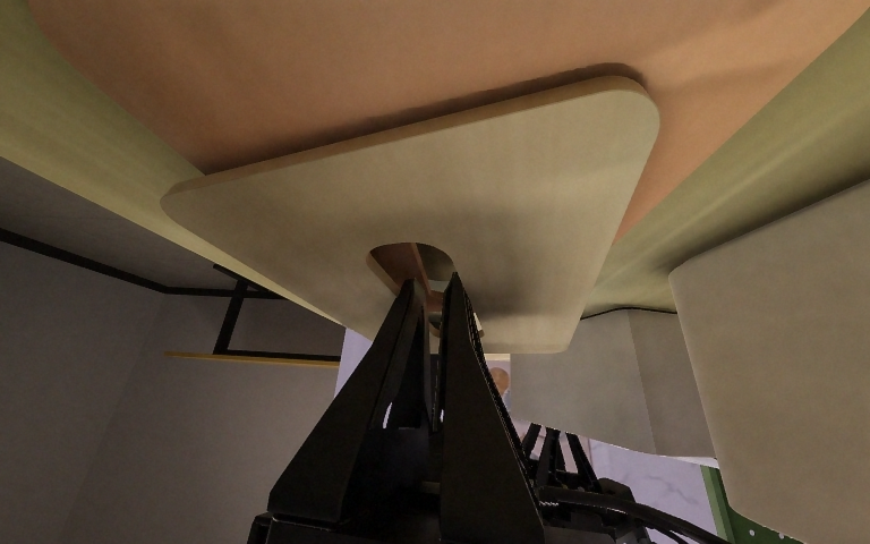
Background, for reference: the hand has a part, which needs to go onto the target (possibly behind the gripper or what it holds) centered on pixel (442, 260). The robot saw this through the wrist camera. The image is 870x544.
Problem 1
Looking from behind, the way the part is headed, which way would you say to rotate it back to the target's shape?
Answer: Clockwise.
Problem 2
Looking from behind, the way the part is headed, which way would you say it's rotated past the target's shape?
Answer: Counterclockwise.
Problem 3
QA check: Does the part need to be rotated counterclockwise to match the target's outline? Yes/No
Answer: No
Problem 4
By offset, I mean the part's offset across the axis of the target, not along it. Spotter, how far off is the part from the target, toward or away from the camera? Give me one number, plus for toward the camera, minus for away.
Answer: -12.2 mm
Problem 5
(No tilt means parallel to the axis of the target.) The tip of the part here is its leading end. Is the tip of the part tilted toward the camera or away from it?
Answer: away
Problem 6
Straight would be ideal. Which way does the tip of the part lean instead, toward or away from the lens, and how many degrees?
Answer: Away from the lens, 8°
